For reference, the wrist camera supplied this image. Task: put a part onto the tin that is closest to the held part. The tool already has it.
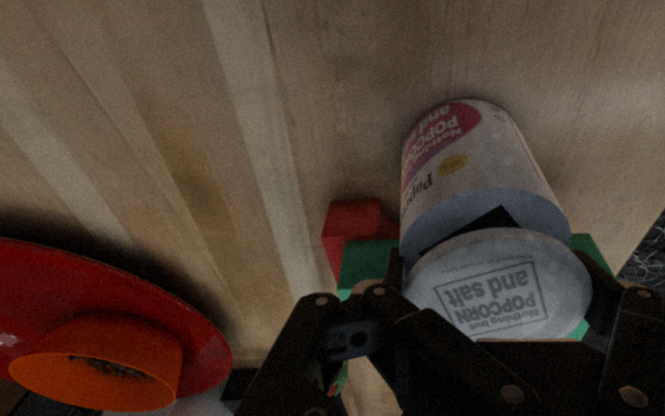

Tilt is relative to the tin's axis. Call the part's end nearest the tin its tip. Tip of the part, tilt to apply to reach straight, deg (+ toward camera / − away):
5.8°
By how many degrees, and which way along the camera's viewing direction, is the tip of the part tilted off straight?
5.8° away from the camera
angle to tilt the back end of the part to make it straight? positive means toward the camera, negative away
-5.8°
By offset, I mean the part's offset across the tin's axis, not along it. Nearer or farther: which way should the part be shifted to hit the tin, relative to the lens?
Nearer
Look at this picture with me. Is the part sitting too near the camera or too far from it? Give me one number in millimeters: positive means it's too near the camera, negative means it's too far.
-12.9 mm
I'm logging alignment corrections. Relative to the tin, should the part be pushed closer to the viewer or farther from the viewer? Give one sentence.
It should be pushed closer to the viewer.
